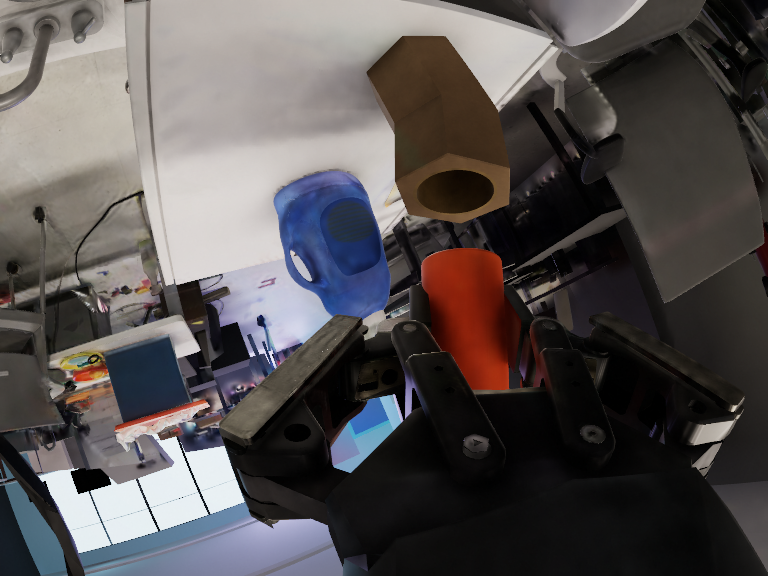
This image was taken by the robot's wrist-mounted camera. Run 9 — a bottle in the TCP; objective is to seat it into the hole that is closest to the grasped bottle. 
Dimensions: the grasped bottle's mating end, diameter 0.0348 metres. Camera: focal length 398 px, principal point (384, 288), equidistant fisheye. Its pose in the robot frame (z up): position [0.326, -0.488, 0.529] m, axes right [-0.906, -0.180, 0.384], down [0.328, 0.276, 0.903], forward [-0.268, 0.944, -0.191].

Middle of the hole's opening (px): (455, 193)
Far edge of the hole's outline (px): (457, 213)
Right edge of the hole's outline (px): (494, 190)
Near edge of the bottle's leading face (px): (460, 246)
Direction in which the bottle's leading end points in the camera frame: [0.01, -0.96, 0.28]
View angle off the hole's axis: 56°
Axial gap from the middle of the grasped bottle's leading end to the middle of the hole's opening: 37 mm
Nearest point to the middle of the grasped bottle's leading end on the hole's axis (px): (461, 263)
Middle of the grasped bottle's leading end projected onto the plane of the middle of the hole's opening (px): (455, 190)
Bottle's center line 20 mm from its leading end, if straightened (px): (464, 306)
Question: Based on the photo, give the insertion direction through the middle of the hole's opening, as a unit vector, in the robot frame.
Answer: [-0.41, 0.07, -0.91]
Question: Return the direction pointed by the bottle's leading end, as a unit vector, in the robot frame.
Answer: [-0.40, -0.01, -0.92]
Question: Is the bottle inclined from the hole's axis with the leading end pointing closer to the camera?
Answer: Yes
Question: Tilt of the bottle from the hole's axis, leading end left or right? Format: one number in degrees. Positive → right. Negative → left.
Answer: 1
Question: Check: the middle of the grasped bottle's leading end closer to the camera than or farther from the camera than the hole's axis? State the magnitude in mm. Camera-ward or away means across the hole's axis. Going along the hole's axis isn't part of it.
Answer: 2 mm closer
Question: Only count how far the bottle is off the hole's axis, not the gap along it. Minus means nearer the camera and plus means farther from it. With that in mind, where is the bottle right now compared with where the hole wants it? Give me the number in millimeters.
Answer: -2 mm
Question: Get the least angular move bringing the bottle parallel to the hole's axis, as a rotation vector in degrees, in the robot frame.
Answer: [4, 1, -2]
